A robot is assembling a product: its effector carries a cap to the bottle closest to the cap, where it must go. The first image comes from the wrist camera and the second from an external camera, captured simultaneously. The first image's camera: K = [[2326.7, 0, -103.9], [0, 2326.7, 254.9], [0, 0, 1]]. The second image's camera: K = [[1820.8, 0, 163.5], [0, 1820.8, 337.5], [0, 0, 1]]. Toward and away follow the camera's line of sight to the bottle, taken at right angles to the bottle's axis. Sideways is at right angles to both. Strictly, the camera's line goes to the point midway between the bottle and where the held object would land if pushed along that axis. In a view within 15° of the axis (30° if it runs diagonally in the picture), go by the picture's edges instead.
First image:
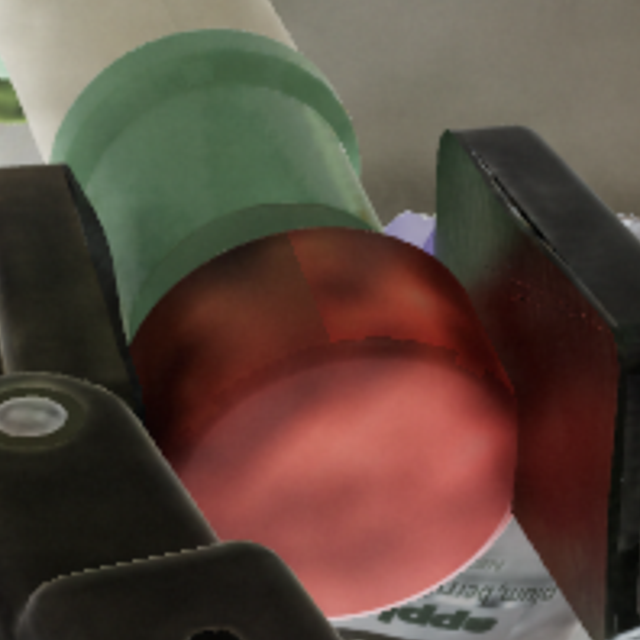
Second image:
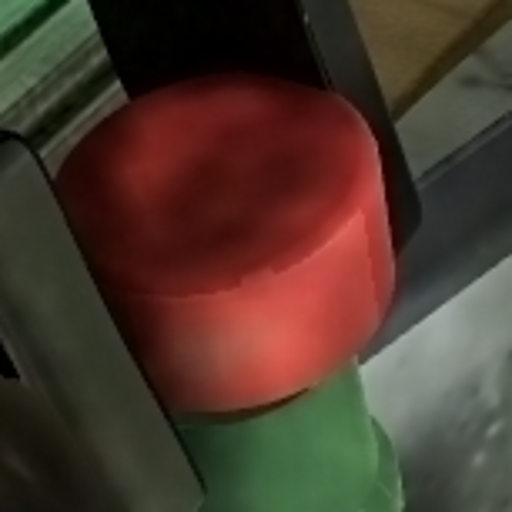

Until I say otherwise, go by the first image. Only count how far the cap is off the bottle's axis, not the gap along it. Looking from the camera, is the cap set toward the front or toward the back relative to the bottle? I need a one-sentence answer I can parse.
It is set toward the back.
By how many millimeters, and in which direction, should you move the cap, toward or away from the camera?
1.9 mm toward the camera
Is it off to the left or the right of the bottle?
right
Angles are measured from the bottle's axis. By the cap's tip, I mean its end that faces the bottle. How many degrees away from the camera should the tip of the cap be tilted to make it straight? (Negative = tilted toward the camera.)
2°
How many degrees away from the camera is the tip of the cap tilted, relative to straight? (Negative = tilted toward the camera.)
-2°
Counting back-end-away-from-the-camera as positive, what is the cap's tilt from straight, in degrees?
2 degrees
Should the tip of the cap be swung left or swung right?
It should be swung left.
